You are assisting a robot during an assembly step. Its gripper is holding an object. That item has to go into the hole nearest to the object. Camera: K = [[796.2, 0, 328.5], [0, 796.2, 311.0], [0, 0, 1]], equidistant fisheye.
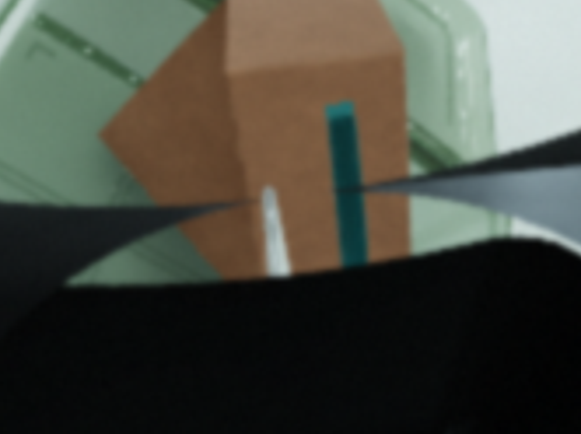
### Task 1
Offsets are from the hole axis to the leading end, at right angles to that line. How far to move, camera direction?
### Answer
6.8 mm away from the camera.
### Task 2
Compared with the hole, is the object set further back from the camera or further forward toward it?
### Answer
Further forward
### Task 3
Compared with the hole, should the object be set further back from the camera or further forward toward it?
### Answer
Further back
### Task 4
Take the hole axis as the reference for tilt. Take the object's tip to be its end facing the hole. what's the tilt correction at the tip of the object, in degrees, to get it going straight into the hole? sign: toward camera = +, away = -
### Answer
-24°
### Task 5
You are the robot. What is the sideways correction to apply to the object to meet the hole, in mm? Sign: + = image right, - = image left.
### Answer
+14.0 mm
